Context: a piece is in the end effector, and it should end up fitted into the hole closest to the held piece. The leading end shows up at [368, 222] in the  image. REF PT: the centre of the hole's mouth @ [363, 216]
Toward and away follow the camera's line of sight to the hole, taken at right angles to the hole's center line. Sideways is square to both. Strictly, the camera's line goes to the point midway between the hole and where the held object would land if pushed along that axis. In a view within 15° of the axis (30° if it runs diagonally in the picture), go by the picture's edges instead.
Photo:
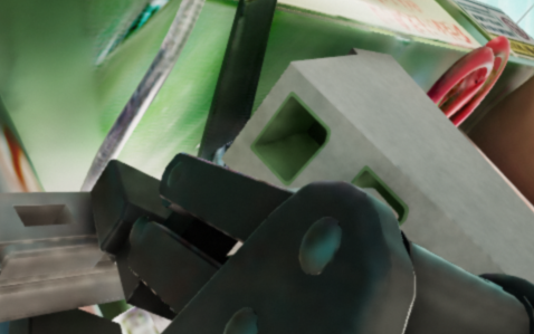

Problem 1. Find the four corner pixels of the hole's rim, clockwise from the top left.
[365, 169], [408, 212], [361, 262], [321, 220]

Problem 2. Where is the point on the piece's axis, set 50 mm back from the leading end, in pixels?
[274, 232]

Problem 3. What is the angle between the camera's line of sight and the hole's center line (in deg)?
28°

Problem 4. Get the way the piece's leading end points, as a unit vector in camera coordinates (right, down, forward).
[0.56, 0.06, 0.83]

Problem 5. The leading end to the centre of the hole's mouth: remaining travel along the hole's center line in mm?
8.6 mm

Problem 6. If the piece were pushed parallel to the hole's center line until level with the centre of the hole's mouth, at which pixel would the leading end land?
[379, 215]

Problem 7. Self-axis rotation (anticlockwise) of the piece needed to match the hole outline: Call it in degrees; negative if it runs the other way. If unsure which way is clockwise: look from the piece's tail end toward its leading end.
-1

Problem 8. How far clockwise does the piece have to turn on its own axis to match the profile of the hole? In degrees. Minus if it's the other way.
+1

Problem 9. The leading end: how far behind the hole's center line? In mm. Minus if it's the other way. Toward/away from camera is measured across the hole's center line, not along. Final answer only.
-4.9

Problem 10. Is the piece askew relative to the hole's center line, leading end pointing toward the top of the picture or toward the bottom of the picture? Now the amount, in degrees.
Down, 11°

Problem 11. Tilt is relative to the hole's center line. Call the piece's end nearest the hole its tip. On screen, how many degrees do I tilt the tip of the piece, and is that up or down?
11°, up
